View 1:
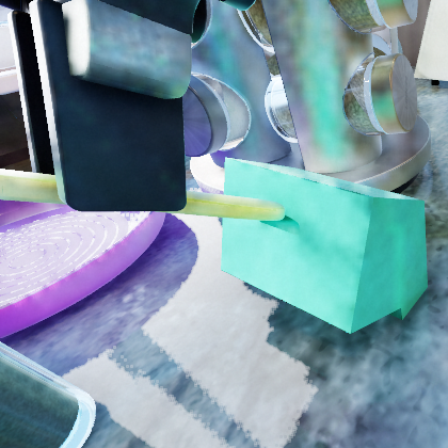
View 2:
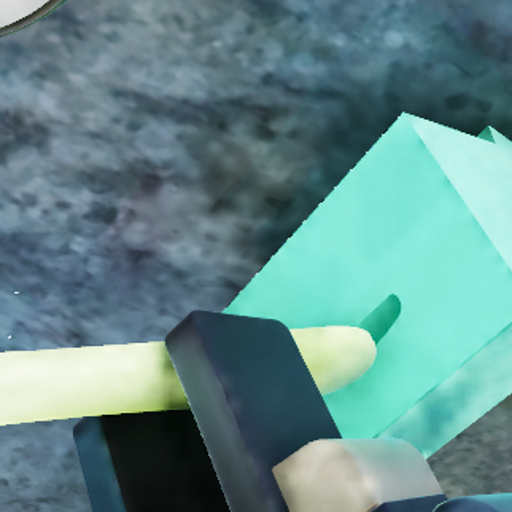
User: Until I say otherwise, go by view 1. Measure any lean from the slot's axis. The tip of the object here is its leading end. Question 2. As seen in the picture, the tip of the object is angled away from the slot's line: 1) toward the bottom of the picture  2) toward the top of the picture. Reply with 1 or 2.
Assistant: 1

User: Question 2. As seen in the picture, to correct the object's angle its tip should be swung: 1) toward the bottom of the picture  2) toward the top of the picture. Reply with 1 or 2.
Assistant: 2

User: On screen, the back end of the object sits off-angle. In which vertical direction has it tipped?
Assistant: Up

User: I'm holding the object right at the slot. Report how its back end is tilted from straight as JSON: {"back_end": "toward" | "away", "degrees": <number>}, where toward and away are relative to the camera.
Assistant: {"back_end": "away", "degrees": 2}

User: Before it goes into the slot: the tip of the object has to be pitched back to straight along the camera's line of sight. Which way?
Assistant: Away from the lens

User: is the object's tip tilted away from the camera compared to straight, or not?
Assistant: no

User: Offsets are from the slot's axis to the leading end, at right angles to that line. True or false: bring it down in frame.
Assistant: True

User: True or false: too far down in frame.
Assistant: False

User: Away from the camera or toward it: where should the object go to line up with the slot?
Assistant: Away from it
